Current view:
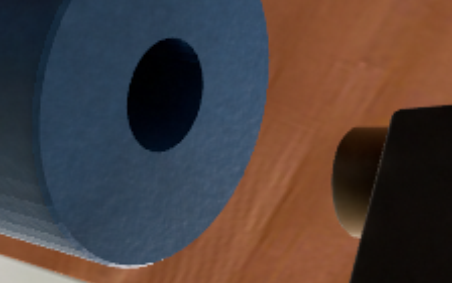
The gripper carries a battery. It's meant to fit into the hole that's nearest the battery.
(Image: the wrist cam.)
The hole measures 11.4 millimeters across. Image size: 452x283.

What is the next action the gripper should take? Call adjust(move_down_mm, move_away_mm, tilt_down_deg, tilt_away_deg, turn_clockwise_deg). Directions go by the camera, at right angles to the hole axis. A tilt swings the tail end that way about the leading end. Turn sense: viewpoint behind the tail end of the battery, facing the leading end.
adjust(-4.5, -5.4, 11, -7, 0)
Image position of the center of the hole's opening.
(166, 95)
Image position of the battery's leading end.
(339, 181)
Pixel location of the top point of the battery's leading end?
(341, 129)
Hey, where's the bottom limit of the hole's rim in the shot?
(153, 152)
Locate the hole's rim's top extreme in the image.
(179, 38)
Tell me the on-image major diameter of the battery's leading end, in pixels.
103 px
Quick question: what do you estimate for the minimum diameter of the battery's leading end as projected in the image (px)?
41 px
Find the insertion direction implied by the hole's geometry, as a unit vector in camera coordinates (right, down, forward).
[-0.85, -0.15, 0.50]
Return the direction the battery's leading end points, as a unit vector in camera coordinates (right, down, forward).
[-0.93, 0.02, 0.37]
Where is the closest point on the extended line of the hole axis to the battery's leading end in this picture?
(319, 127)
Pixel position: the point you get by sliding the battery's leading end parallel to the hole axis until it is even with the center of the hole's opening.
(189, 146)
